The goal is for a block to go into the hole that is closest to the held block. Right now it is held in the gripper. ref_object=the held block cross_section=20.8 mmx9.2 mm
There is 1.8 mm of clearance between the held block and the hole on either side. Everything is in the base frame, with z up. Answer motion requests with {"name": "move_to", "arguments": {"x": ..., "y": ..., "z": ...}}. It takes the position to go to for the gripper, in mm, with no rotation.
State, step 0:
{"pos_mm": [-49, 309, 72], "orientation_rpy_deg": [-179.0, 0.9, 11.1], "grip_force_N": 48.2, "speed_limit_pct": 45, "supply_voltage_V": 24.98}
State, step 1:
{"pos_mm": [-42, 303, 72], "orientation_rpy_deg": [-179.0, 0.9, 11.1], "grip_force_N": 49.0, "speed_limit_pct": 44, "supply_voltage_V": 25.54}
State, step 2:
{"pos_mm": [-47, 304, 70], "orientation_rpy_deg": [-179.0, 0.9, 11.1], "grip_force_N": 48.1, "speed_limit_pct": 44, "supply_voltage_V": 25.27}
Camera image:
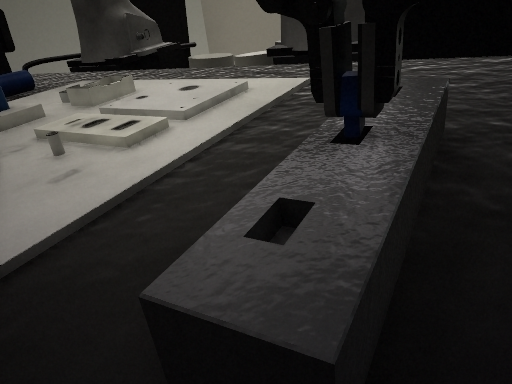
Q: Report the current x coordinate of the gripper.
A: -47
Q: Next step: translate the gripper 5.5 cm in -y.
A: {"name": "move_to", "arguments": {"x": -47, "y": 249, "z": 70}}
